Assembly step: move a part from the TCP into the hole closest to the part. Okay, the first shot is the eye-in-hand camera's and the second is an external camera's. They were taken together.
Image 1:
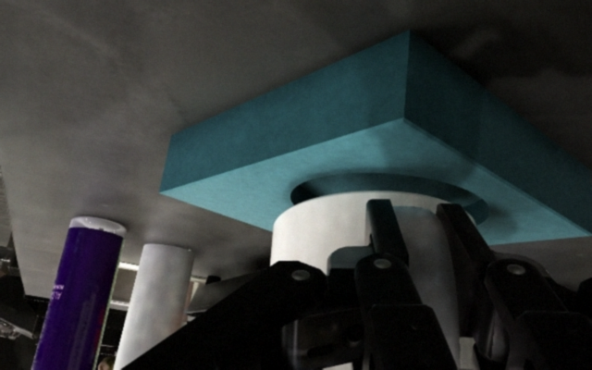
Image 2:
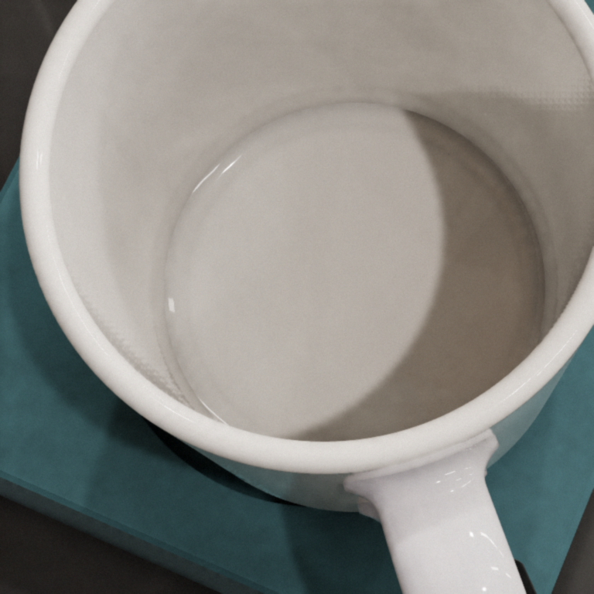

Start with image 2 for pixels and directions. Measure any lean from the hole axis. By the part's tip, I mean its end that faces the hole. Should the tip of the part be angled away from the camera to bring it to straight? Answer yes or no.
no

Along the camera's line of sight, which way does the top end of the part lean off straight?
Toward the camera

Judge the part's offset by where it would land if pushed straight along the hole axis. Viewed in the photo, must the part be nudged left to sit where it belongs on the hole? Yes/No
Yes

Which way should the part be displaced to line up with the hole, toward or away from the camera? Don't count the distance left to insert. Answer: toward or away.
away

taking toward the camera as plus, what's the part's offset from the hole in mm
+4 mm

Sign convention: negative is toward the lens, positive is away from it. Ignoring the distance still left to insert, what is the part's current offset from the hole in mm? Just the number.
-4

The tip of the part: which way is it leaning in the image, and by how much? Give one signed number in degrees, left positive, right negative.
-3°

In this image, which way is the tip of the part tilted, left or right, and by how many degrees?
Right, 3 degrees

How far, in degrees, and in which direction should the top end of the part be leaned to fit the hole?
3° to the right
